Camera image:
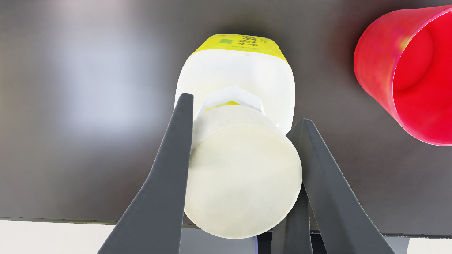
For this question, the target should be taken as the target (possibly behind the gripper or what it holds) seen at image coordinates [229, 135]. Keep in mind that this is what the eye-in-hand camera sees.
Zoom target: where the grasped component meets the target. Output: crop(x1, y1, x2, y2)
crop(160, 60, 330, 230)
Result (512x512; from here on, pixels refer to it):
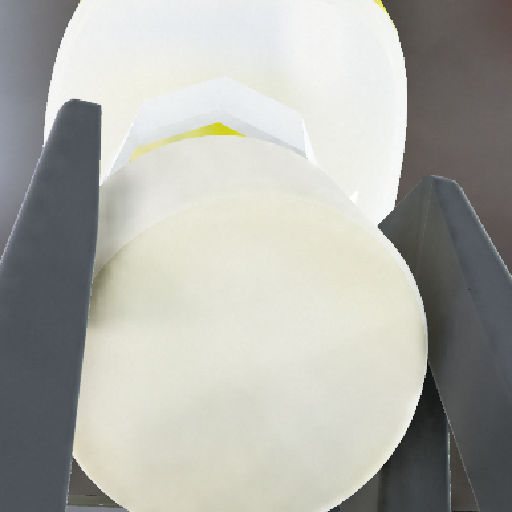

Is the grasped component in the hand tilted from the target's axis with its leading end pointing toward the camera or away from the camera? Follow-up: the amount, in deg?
5 deg away

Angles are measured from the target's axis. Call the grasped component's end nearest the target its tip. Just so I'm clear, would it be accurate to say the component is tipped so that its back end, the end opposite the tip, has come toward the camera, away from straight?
Yes

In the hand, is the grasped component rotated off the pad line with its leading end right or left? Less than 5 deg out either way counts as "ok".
ok

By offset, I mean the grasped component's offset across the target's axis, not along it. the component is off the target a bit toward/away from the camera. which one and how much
away, 1.8 mm

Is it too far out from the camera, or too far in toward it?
Too far out from the camera, 1.8 mm.

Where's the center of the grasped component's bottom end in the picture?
(214, 292)

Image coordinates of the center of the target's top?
(208, 227)

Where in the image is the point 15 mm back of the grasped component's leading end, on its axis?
(237, 349)

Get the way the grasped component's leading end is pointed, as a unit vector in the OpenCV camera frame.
[-0.13, -0.27, 0.95]

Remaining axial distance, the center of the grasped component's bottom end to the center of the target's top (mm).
14.1 mm

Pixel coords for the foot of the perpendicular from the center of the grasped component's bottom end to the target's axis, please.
(202, 275)

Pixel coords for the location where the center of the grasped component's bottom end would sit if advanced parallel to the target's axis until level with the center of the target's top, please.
(219, 243)
